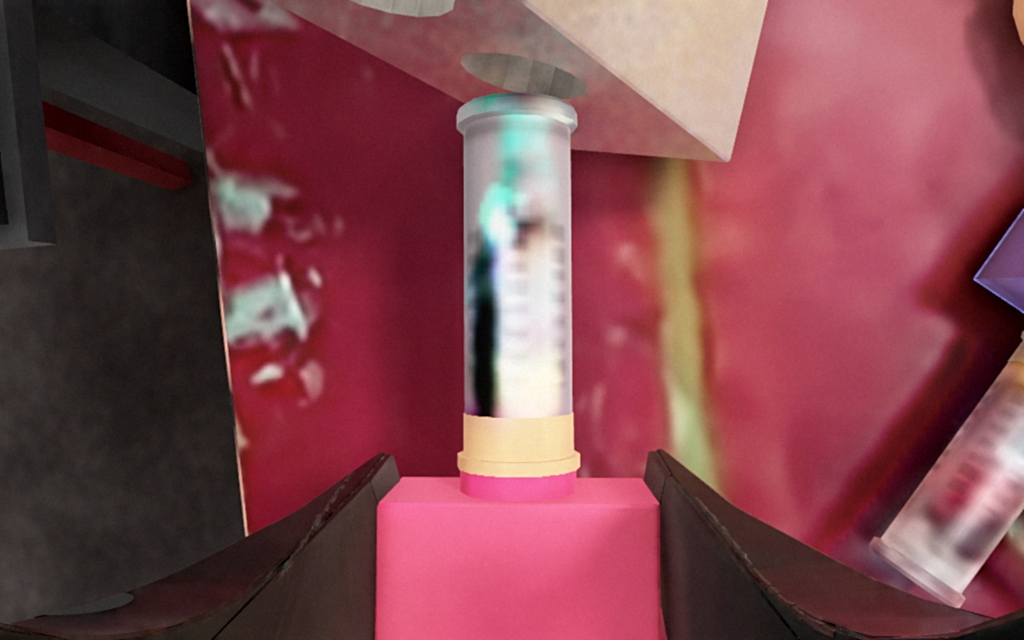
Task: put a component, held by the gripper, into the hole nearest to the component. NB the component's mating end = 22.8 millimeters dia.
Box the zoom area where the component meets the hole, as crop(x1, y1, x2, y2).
crop(170, 0, 760, 590)
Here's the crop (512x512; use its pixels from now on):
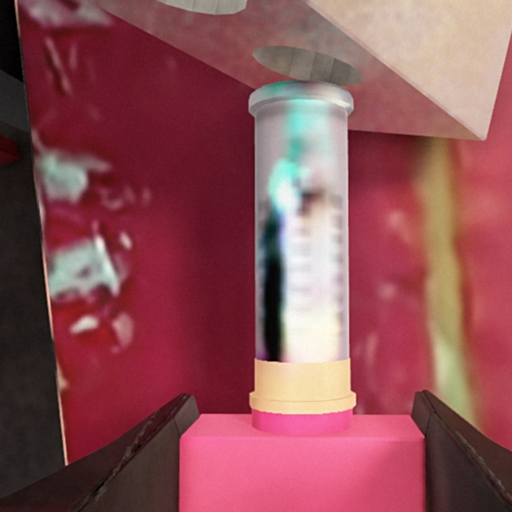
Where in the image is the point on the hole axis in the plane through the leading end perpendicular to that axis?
(302, 90)
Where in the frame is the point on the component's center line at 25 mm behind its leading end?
(301, 207)
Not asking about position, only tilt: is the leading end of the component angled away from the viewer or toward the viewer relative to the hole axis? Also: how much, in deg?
4.9° away
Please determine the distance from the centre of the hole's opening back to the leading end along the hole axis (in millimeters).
5
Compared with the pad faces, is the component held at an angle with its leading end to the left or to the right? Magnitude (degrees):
0.5° right
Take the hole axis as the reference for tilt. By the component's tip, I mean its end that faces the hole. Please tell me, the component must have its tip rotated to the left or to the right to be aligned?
To the right.
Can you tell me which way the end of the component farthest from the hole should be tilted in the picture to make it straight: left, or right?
Left
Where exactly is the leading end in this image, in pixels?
(300, 96)
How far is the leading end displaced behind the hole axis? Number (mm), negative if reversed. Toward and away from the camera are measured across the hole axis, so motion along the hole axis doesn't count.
6
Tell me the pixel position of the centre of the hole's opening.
(307, 67)
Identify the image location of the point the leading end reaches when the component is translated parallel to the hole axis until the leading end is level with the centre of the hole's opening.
(305, 74)
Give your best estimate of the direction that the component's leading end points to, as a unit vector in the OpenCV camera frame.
[-0.01, -1.00, 0.03]
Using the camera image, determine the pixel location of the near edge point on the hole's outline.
(310, 50)
